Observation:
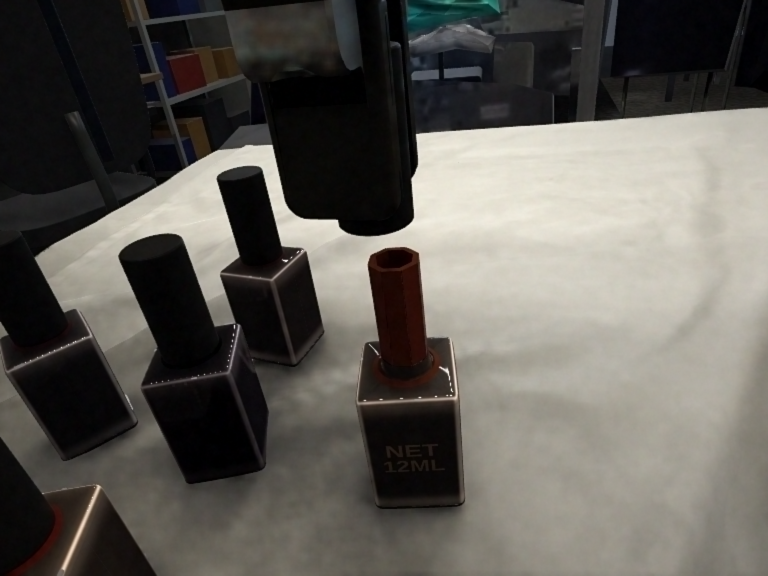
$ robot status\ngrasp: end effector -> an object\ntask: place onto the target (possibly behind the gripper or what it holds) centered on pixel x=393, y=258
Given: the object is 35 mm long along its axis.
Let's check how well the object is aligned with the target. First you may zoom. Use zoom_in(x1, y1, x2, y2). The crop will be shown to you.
zoom_in(340, 190, 470, 320)
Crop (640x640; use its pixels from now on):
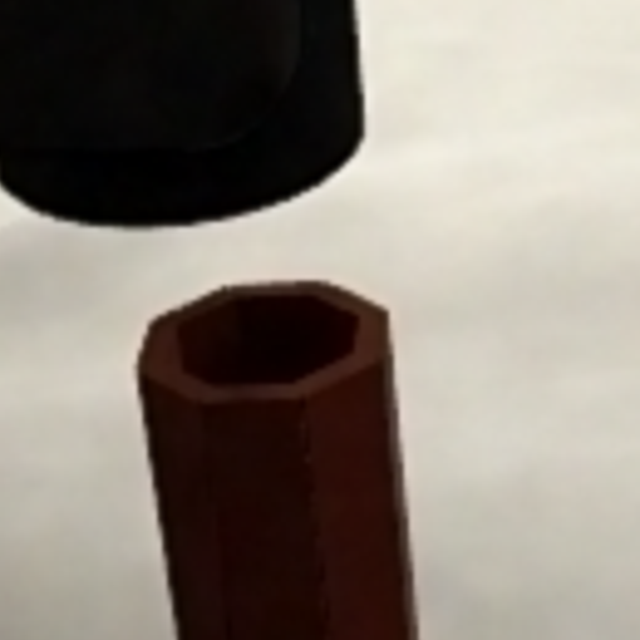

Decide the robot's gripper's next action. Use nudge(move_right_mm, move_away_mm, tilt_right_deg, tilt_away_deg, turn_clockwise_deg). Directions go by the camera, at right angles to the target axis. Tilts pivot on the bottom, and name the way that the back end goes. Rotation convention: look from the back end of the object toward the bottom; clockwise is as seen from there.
nudge(2.8, 2.8, -1, 0, 0)

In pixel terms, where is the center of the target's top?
[263, 338]

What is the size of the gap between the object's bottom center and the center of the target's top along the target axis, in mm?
11.6

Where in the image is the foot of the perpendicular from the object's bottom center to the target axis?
[236, 116]

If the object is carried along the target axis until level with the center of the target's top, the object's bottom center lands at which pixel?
[210, 373]

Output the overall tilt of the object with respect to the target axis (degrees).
1
